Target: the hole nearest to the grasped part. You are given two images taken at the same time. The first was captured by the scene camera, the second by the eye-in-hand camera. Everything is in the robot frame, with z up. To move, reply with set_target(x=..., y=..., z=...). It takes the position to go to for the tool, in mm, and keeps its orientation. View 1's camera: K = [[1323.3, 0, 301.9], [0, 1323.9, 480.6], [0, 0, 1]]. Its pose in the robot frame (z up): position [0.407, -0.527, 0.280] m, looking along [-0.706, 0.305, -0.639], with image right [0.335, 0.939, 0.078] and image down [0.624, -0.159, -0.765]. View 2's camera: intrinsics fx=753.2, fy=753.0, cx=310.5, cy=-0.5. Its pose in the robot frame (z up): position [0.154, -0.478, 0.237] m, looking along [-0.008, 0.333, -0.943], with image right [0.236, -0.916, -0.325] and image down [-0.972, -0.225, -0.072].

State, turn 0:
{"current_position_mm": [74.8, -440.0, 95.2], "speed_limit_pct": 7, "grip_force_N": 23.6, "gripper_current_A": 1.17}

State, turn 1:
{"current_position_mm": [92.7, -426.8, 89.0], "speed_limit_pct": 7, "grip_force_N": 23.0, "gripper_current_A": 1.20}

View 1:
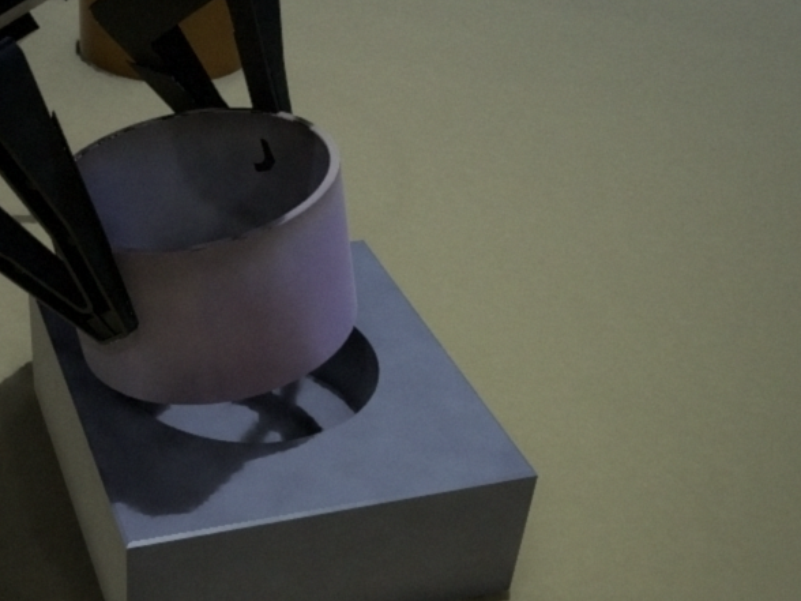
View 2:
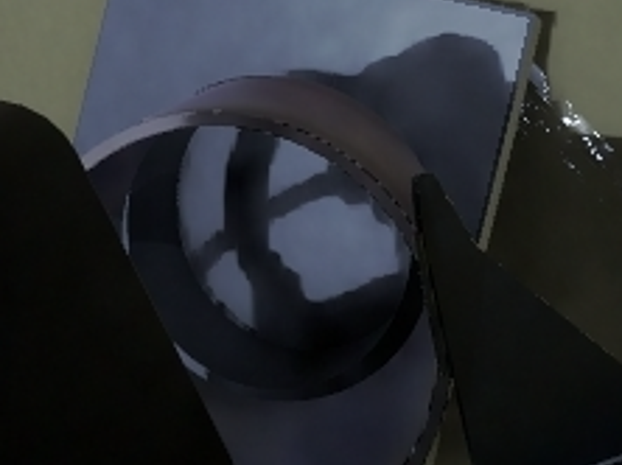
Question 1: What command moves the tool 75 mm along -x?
set_target(x=17.7, y=-426.8, z=89.0)
